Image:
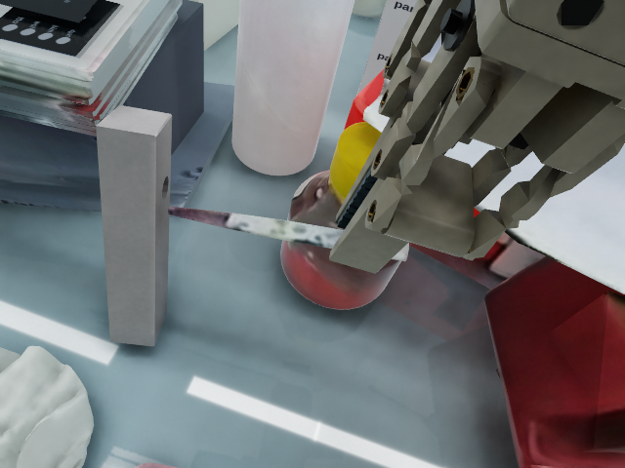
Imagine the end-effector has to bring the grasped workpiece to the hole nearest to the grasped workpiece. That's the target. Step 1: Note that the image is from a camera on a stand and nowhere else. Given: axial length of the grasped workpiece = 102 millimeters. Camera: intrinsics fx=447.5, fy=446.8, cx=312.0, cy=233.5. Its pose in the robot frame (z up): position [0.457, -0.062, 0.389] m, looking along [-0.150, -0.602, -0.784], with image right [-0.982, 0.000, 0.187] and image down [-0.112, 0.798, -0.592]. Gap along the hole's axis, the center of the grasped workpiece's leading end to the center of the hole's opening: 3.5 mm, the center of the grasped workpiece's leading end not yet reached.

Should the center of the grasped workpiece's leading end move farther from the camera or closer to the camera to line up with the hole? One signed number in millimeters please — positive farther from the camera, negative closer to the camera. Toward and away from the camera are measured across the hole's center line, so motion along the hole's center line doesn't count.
2.5
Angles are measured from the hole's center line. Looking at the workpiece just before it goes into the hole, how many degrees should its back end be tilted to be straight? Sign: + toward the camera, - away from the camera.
-10°
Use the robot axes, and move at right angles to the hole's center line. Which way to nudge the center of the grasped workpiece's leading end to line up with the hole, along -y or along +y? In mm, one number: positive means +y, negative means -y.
-8.5
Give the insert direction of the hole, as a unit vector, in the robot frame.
[1.00, -0.04, 0.00]
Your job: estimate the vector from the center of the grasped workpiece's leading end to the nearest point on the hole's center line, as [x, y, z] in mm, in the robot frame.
[-0.3, -8.5, 3.7]
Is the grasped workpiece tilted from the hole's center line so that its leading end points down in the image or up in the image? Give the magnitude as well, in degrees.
1° up
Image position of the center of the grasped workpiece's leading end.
[169, 210]
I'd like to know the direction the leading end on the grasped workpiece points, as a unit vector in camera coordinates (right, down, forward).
[-0.98, -0.17, 0.04]
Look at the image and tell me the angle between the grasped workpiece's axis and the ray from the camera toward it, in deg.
70
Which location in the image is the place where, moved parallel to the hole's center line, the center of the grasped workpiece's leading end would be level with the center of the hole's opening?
[161, 209]
